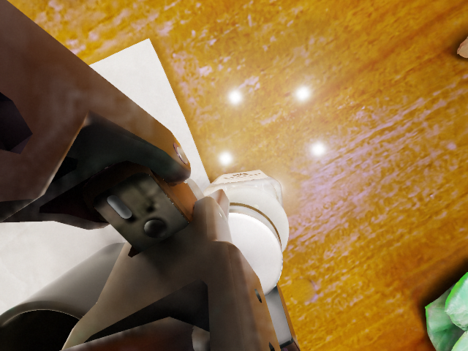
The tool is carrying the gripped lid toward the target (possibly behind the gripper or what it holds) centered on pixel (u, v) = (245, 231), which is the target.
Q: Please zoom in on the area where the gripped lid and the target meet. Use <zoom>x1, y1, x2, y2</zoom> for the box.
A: <zoom>150, 170, 330, 350</zoom>
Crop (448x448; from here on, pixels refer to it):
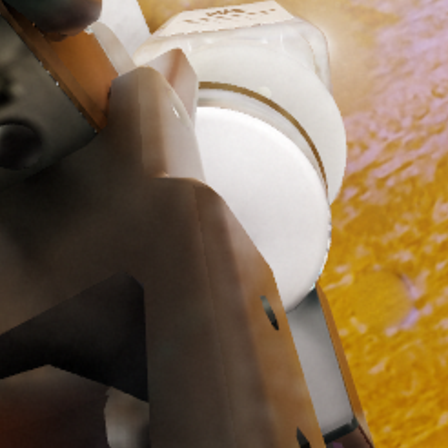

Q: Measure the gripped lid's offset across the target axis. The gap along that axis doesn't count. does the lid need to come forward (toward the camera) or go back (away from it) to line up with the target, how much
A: forward, 7.7 mm

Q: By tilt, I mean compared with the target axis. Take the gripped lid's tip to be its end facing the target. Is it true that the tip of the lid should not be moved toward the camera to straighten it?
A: Yes

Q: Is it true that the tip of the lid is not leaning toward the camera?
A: No

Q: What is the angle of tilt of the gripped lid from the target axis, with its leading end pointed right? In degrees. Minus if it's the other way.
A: 0

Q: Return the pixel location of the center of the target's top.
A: (238, 152)

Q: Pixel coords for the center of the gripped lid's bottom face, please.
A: (206, 196)

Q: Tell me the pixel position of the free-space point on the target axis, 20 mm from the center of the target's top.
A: (240, 190)

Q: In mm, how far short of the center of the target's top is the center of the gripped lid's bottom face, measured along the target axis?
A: 2.4 mm
